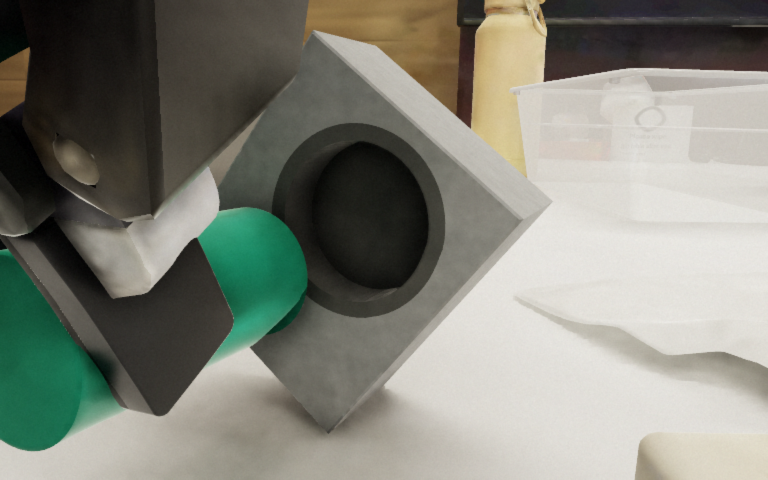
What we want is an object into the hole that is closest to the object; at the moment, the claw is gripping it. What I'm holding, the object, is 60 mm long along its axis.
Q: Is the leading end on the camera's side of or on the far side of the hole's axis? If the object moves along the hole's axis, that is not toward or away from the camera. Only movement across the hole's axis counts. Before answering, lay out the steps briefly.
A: Leading end at [253, 272], hole at [352, 223]
Gap along the axis ≈ 5.5 mm
Pushed straight in, it lands at [267, 267]
Its miss has a component of 94.5 px away from the camera
Scale that way ≈ 3.53 px/mm
Offset = 94.5 / 3.53 = 26.8 mm
Final answer: Far side
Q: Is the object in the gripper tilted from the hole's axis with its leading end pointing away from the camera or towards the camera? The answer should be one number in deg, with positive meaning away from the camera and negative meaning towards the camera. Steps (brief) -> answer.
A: If it were straight, the object would be seen about 40° from end-on
It's seen about 39° from end-on
Its back end leans 40 - 39 = 1° towards the camera, so its leading end points away from the camera
Final answer: 1
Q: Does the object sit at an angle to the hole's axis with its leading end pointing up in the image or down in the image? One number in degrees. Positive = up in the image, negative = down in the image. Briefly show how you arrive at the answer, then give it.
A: Leading end at [253, 272]
50 mm back along its center line: [67, 333]
If it were straight, that would be at [65, 337]
The difference has a component of 3.9 px up in the image
At about 6.08 px/mm, that's 3.9 / 6.08 = 0.6 mm
Its back end leans asin(0.6 / 50) = 1° that way, so its leading end points down in the image
Final answer: -1
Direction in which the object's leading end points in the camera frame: [0.42, -0.15, 0.89]
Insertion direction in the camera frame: [0.43, -0.17, 0.89]
